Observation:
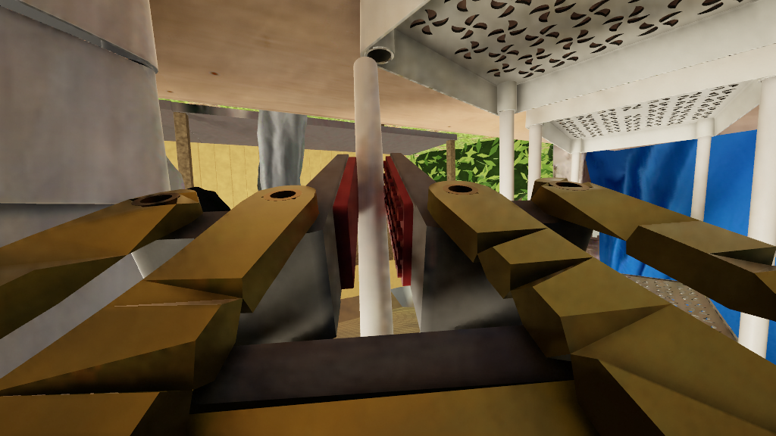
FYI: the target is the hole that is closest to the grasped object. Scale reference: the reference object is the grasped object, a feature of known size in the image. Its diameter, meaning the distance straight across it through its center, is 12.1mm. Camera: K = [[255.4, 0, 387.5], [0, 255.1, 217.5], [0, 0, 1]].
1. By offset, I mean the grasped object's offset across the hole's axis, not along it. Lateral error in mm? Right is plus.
-7.3 mm

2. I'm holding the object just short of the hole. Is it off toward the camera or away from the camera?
It's off toward the camera.

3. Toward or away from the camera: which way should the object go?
Away from the camera

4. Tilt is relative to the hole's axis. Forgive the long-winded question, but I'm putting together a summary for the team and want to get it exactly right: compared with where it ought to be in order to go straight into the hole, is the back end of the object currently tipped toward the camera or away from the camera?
Toward

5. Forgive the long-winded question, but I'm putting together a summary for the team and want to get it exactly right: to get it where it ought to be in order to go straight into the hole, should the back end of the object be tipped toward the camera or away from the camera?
Away
